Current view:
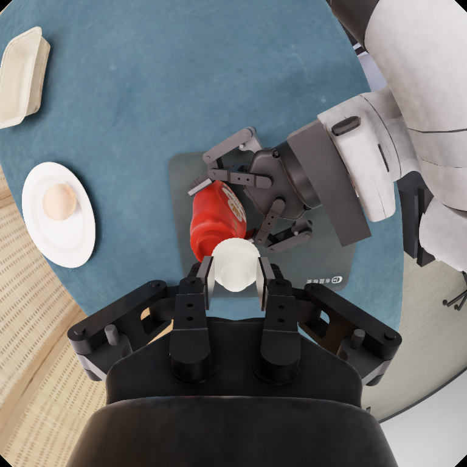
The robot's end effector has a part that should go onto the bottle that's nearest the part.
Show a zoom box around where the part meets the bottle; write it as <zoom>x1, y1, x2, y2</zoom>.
<zoom>160, 200, 290, 330</zoom>
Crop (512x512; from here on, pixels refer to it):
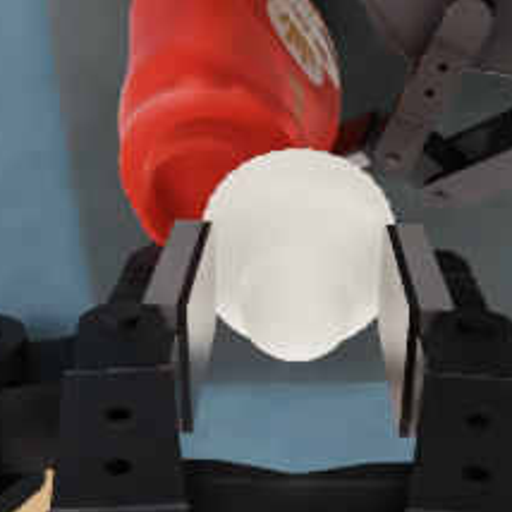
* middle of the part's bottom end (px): (298, 236)
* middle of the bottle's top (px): (206, 205)
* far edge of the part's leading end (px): (286, 315)
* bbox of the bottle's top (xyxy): [135, 139, 277, 265]
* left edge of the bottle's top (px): (134, 196)
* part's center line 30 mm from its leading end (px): (296, 323)
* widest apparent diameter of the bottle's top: 143 px
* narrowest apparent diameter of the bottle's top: 125 px
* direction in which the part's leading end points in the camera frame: [0.02, -0.39, 0.92]
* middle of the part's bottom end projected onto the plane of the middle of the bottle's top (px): (298, 214)
